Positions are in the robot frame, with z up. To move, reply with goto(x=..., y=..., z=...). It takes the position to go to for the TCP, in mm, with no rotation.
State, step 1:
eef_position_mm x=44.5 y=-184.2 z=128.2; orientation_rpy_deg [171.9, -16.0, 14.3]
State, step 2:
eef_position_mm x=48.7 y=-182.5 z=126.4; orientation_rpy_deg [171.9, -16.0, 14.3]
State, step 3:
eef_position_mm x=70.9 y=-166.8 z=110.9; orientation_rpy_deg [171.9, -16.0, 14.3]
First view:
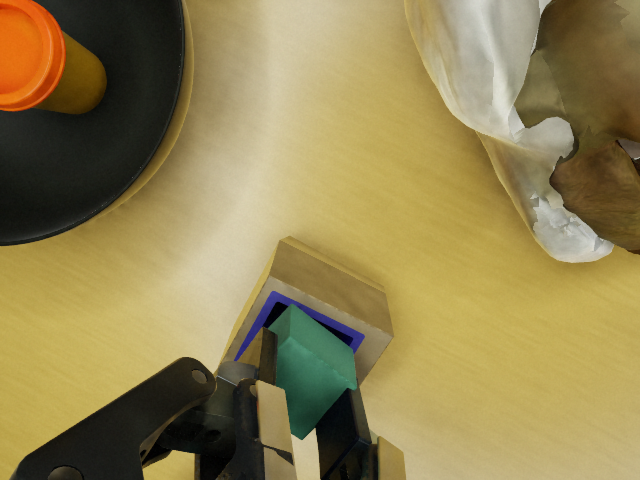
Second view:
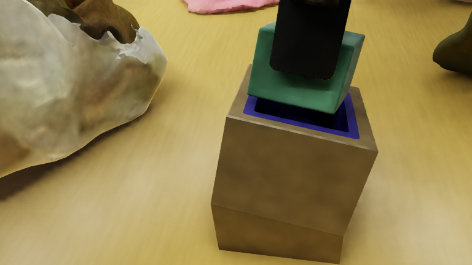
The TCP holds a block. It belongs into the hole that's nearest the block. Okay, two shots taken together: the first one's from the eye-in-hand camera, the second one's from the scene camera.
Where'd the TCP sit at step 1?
x=44.5 y=-184.2 z=128.2

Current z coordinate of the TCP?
110.9

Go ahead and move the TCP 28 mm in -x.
goto(x=42.9, y=-166.8, z=110.9)
